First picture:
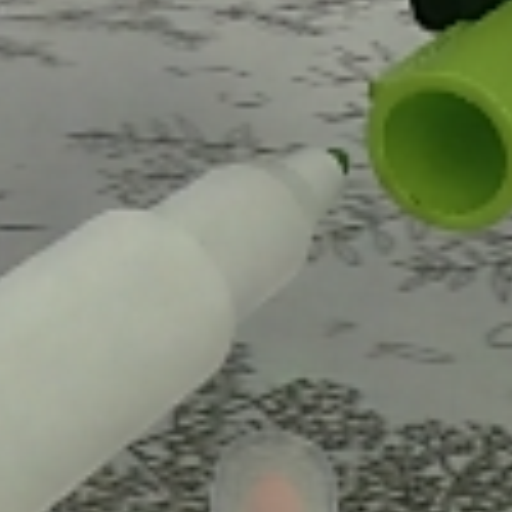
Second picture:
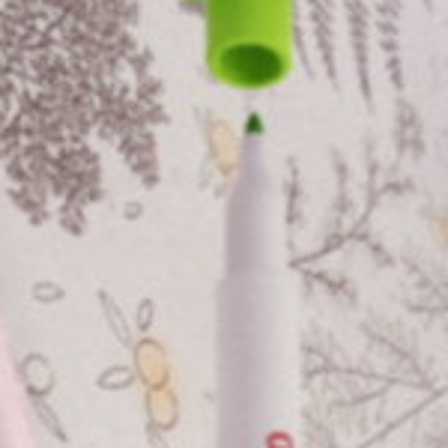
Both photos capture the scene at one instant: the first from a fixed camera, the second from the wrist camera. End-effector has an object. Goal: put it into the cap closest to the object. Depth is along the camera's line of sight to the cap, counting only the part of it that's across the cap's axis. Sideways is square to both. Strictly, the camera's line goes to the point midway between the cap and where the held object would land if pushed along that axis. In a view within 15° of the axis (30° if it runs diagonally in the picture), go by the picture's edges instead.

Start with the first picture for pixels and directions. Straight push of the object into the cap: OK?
Not yet. Move the object 3.4 mm toward the bottom of the picture. Then slide it straight in.
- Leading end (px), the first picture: (344, 155)
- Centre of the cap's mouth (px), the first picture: (443, 151)
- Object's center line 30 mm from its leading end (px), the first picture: (85, 344)
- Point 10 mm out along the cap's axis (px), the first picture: (375, 203)
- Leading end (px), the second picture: (254, 114)
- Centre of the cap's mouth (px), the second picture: (248, 64)
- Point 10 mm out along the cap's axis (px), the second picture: (249, 133)
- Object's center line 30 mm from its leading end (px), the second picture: (256, 337)
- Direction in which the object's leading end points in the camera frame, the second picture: [-0.02, -0.97, 0.26]
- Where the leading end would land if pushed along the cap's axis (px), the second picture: (253, 48)
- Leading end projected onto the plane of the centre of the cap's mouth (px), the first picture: (409, 110)
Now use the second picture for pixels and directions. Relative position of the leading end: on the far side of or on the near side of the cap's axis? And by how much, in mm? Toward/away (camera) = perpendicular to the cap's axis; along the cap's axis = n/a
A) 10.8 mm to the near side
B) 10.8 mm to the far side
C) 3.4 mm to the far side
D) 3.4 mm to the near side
D
